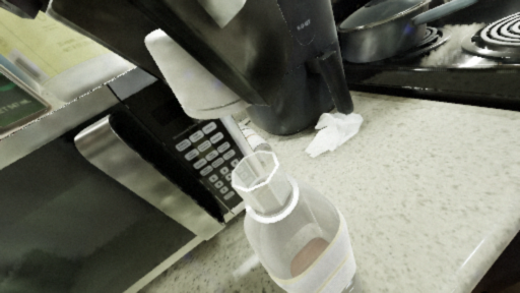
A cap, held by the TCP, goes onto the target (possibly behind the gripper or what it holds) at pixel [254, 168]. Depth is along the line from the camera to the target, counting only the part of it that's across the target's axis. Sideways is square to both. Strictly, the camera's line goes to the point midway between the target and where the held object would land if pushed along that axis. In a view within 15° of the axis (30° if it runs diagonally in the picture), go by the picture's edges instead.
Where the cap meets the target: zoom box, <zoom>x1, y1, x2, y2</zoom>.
<zoom>160, 30, 380, 250</zoom>
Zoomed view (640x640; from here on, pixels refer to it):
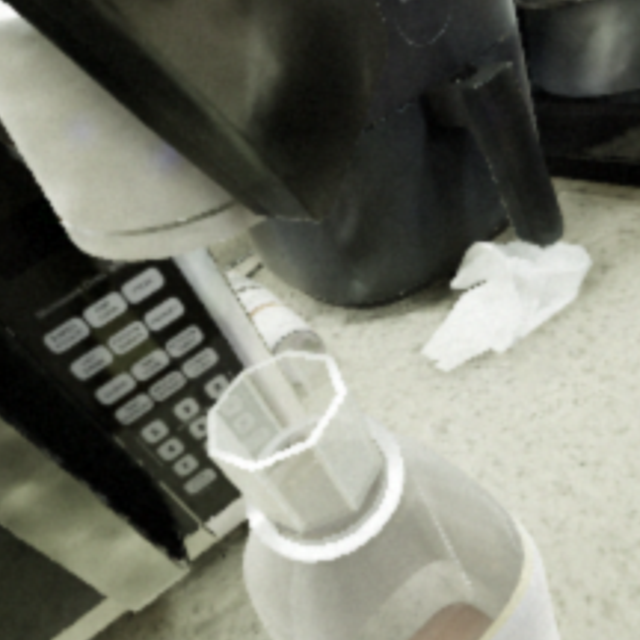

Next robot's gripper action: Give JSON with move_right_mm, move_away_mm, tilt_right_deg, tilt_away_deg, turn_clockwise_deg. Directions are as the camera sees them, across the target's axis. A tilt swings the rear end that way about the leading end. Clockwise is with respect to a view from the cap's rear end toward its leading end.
{"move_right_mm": -6.4, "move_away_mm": 0.1, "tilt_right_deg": -7, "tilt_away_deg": 11, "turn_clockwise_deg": 0}

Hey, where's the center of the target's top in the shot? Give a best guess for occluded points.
[273, 403]

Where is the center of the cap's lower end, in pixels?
[191, 187]

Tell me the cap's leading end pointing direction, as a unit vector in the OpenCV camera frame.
[0.23, 0.68, 0.69]

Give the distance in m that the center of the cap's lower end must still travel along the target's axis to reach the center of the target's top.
0.0371 m

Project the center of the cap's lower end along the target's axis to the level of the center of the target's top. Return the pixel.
[305, 384]

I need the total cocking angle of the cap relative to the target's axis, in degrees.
12.8°
